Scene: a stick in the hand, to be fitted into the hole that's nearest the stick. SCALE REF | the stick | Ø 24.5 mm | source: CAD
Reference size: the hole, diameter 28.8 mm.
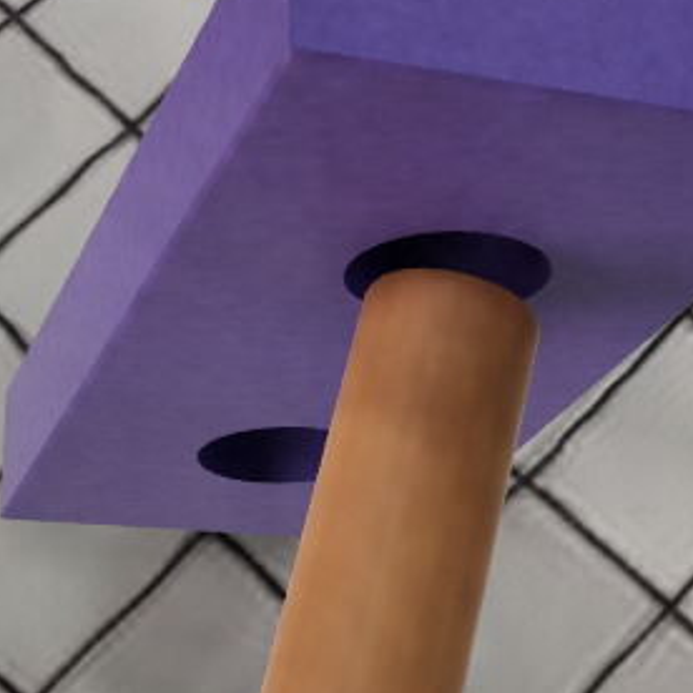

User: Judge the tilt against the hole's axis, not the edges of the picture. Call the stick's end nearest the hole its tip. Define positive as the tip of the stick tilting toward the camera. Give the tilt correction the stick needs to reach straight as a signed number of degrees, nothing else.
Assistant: 4
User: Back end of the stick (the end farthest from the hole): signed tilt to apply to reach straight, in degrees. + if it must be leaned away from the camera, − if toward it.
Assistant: 4°
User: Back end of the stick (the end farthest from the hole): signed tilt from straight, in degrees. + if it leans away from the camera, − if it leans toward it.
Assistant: -4°
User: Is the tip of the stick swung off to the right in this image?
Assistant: Yes.
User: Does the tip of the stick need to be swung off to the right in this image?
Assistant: No.
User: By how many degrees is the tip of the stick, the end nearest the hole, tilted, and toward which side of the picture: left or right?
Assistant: 14° to the right
